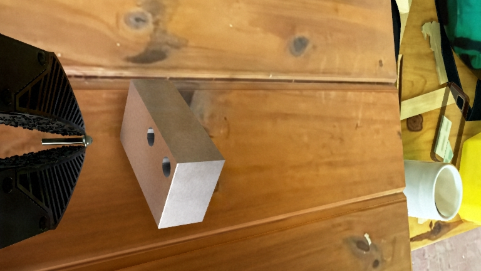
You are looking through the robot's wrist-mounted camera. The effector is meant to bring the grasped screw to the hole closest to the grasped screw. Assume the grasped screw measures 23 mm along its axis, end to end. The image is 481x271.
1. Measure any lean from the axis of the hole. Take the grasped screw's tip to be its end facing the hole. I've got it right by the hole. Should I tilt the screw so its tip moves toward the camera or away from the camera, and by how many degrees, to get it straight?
Tip away from the camera, 12°
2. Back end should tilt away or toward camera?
toward
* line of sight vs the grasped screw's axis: 89 degrees
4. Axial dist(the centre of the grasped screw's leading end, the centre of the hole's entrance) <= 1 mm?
no
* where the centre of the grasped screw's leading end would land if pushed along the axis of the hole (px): [155, 138]
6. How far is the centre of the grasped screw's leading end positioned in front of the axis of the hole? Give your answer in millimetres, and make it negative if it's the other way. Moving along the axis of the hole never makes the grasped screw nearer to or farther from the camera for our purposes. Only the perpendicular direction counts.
+7.4
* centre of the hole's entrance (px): [150, 136]
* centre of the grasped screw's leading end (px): [92, 140]
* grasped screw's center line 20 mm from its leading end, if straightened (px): [48, 141]
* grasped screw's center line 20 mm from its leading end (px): [48, 141]
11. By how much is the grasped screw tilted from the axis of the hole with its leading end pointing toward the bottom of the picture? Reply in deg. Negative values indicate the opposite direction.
0
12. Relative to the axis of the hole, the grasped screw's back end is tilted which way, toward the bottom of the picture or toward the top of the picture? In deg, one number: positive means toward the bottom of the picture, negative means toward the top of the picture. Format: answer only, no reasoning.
0
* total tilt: 12 degrees
